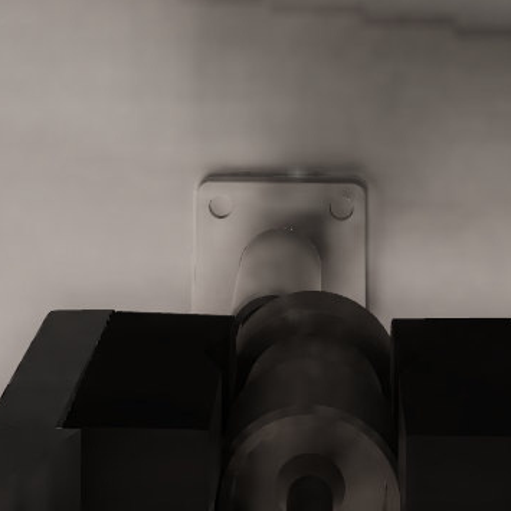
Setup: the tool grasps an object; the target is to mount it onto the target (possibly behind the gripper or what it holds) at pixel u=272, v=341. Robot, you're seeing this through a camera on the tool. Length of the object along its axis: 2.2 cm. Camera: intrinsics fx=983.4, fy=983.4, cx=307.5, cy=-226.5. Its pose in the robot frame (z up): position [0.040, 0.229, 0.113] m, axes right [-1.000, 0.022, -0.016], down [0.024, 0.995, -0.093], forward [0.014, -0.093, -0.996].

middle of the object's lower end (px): (313, 373)
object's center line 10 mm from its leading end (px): (311, 455)
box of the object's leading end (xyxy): [227, 287, 400, 460]
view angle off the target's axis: 24.8 deg
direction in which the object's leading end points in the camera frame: [0.03, 0.00, 1.00]
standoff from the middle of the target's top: 1.3 mm
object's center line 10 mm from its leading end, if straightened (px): (312, 442)
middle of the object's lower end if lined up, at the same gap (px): (271, 348)
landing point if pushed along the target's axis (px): (314, 365)

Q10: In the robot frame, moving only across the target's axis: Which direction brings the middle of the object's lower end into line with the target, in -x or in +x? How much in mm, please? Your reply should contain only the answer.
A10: 3.5 mm +x

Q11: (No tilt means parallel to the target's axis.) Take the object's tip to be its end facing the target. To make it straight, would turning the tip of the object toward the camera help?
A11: No

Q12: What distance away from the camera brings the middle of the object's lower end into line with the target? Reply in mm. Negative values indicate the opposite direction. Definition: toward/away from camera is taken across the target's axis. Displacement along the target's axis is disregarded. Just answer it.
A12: -1.8

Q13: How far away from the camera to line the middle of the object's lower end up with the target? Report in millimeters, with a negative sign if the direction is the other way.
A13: -1.8

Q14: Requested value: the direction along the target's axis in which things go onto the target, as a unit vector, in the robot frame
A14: [0.00, 0.00, -1.00]

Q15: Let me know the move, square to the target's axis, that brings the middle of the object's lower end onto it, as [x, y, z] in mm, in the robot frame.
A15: [3.5, -2.1, 0.0]
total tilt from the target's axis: 5.5 deg
